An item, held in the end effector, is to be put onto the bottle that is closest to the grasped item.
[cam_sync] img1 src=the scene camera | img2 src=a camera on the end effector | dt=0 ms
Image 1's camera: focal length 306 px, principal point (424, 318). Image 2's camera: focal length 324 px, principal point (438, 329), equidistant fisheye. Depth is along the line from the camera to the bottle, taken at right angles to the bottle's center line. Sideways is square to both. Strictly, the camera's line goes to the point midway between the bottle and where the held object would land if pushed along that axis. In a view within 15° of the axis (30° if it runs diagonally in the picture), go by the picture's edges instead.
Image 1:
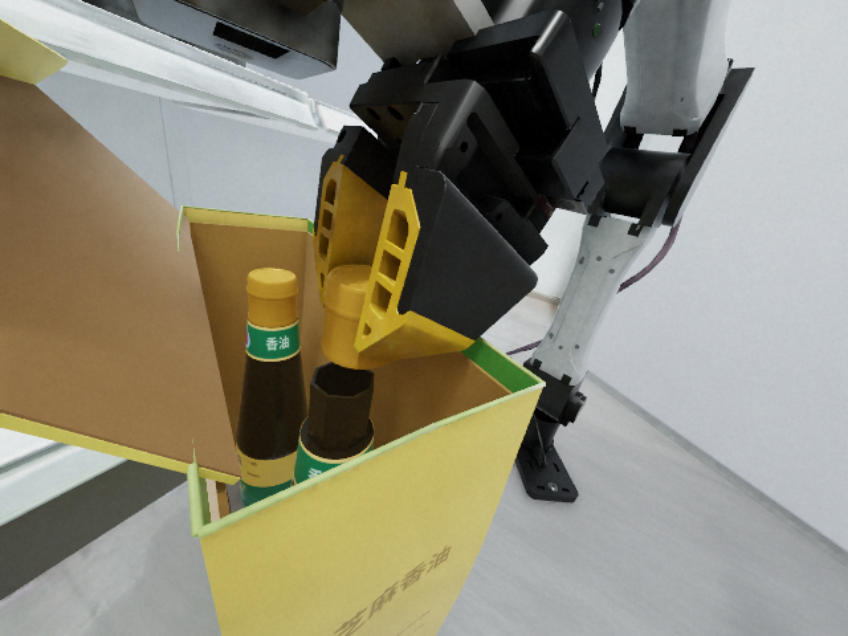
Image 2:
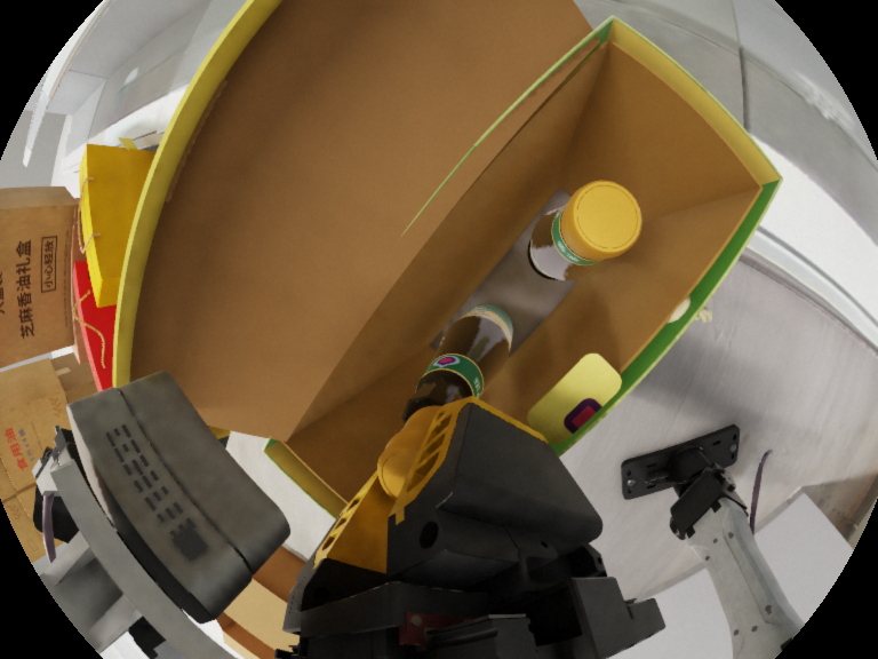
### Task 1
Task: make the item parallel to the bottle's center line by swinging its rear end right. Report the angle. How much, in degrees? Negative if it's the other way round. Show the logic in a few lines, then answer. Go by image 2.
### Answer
Leading end at (440, 438)
10 mm back along its center line: (433, 450)
If it were straight, that would be at (434, 449)
The difference has a component of 0.2 px left
At about 2.33 px/mm, that's 0.2 / 2.33 = 0.1 mm
Its rear end leans asin(0.1 / 10) = 1° that way, so its leading end points right
Answer: 1
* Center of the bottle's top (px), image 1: (344, 377)
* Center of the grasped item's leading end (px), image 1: (359, 346)
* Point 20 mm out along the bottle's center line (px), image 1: (348, 339)
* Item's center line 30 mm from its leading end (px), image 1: (367, 285)
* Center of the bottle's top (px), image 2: (428, 421)
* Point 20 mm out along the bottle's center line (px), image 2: (414, 441)
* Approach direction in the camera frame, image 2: [0.27, -0.18, 0.95]
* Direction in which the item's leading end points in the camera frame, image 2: [0.28, -0.19, 0.94]
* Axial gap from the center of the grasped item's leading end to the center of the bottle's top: 11.8 mm
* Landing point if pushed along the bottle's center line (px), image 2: (446, 427)
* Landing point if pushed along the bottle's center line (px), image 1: (357, 368)
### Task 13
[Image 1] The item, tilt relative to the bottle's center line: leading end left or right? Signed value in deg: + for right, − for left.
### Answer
0
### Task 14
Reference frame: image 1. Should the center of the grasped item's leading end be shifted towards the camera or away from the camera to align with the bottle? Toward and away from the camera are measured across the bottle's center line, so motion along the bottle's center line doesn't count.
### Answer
Towards
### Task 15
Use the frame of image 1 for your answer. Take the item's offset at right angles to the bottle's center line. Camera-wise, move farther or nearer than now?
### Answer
Nearer
